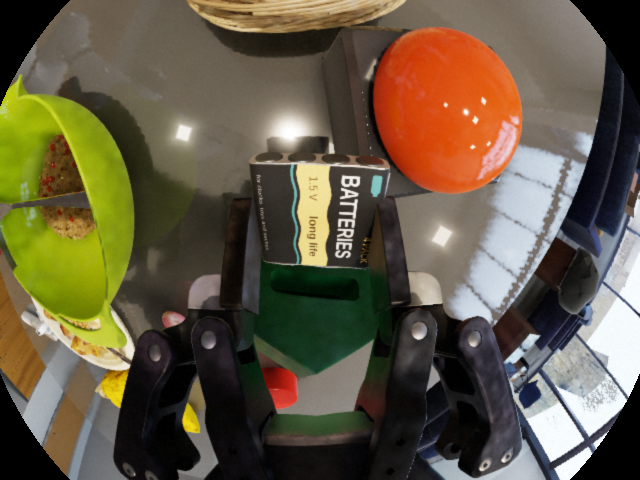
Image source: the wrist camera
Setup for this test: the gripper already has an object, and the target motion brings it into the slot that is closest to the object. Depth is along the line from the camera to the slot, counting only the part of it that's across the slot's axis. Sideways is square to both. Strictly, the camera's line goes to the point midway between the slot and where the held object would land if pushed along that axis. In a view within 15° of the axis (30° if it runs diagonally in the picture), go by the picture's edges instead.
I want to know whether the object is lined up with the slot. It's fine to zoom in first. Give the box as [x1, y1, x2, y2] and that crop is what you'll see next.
[190, 80, 470, 360]
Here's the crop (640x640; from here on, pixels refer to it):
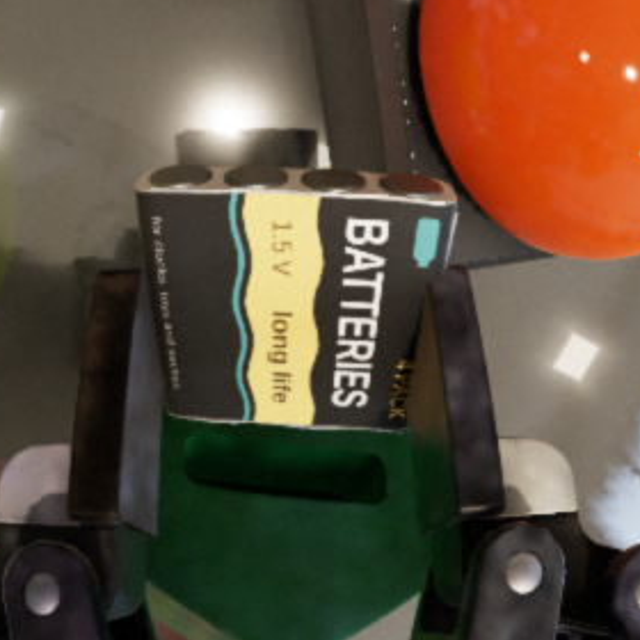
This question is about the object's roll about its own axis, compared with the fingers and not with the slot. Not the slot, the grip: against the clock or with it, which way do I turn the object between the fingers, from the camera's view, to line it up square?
against
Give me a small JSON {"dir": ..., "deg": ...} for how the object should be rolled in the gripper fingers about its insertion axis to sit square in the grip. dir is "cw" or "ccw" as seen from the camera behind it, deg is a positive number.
{"dir": "ccw", "deg": 5}
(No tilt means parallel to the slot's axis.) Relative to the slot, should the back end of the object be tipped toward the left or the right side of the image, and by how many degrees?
Toward the right side, 20 degrees
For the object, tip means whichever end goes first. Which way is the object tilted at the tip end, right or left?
Right
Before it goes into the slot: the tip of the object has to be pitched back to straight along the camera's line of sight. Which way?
Away from the lens
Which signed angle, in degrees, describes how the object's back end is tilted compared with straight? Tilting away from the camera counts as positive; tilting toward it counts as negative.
+9°
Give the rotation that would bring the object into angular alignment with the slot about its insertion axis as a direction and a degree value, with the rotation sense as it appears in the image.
anticlockwise 6 deg
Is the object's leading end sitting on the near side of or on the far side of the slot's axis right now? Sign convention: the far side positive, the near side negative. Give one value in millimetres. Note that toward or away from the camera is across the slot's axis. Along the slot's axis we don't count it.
-3.3
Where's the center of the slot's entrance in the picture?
(289, 469)
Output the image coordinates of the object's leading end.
(289, 408)
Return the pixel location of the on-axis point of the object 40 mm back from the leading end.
(294, 195)
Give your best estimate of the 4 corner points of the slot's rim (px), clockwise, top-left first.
(187, 429), (383, 454), (388, 506), (181, 484)
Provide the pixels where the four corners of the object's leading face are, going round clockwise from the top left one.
(175, 381), (409, 394), (415, 436), (161, 421)
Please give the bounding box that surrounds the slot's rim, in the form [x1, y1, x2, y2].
[181, 429, 388, 506]
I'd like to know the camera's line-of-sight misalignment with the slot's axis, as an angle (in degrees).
29 deg
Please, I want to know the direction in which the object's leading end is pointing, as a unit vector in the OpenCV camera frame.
[-0.02, 0.79, 0.61]
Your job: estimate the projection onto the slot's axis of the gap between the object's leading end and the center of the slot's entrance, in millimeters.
25.5 mm
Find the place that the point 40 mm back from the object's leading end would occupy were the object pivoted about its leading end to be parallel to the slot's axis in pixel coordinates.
(373, 247)
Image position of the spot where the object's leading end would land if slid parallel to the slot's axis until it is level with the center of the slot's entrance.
(258, 466)
